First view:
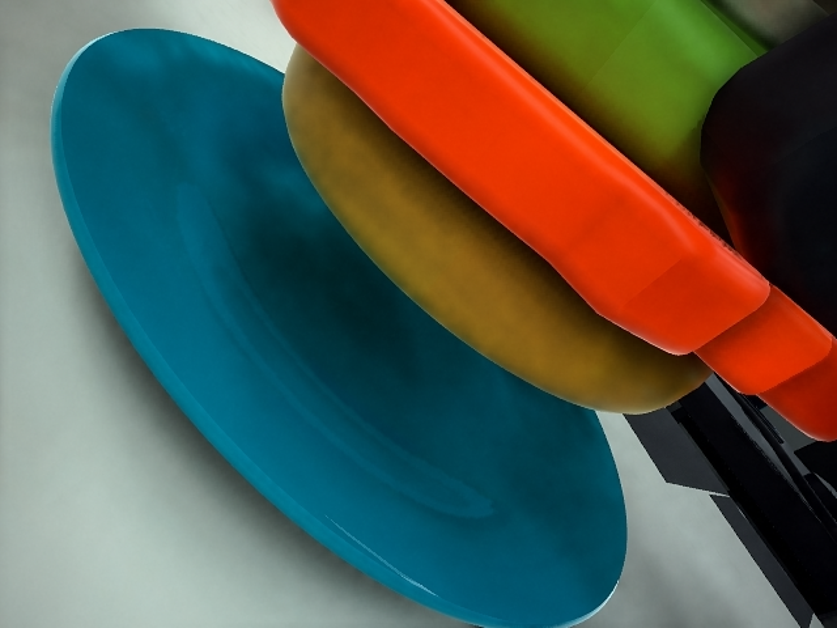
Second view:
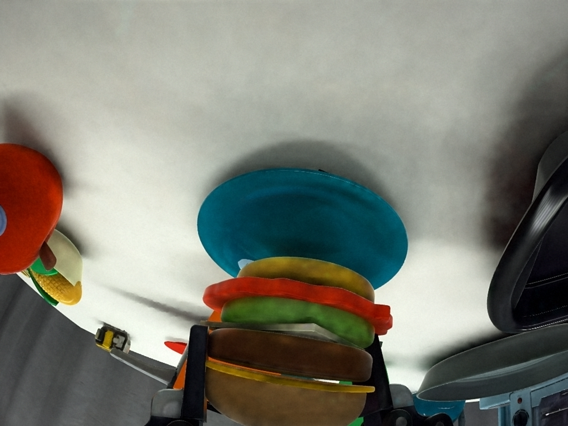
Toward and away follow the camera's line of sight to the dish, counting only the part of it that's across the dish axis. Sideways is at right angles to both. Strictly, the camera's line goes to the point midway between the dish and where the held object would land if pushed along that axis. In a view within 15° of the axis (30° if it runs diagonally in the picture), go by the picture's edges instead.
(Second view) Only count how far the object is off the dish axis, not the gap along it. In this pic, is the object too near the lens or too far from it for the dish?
Too far

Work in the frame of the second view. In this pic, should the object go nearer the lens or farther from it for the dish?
Nearer

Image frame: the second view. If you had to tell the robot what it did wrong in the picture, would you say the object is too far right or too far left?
I'd say it's too far right.

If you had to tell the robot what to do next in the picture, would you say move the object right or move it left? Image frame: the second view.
I'd say move it left.

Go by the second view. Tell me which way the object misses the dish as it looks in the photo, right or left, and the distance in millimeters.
Right, 5.3 millimeters

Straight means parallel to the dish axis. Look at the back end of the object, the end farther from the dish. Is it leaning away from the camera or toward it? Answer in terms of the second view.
Away
